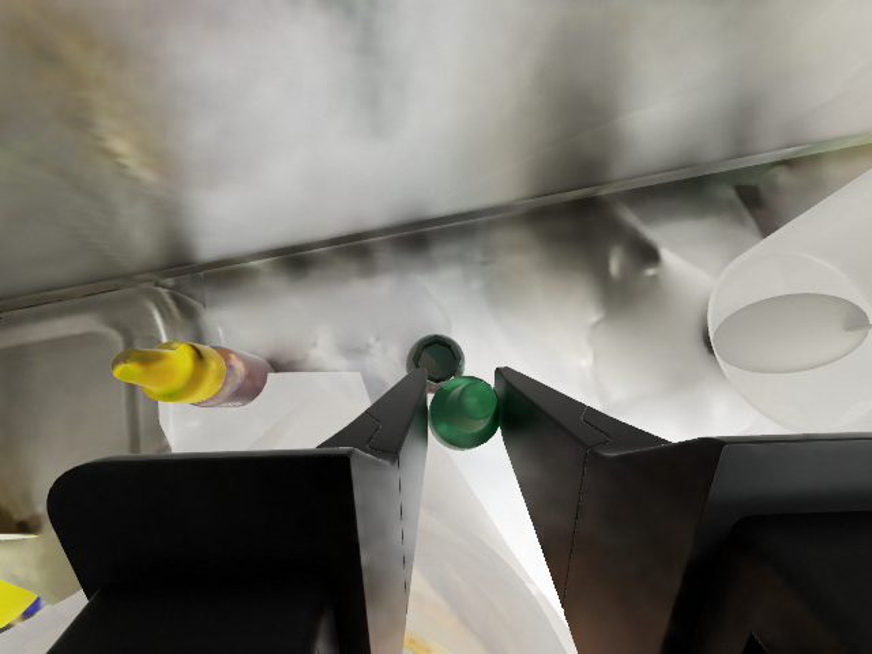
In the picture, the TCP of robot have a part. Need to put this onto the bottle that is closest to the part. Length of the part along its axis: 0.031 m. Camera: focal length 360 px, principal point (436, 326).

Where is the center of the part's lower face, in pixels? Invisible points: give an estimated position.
(460, 416)

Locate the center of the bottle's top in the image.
(436, 358)

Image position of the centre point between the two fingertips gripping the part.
(457, 385)

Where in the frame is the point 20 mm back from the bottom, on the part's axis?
(467, 405)

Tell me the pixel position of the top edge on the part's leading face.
(459, 382)

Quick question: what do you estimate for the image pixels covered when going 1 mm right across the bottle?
3.0

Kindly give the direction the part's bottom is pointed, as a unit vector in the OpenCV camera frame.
[-0.02, 0.37, 0.93]

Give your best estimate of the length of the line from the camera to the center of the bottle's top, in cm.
11.9 cm

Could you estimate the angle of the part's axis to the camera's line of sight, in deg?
9

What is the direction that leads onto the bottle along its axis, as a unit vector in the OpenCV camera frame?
[0.00, 0.18, 0.98]

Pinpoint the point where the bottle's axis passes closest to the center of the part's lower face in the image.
(436, 357)

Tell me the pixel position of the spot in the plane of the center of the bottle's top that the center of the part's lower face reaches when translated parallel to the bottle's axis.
(459, 415)

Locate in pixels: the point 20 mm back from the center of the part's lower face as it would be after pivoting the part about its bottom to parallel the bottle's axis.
(465, 420)

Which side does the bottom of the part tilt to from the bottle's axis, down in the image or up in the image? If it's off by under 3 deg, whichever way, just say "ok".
Down

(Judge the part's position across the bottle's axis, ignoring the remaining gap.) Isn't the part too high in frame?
No

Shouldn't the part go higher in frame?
Yes
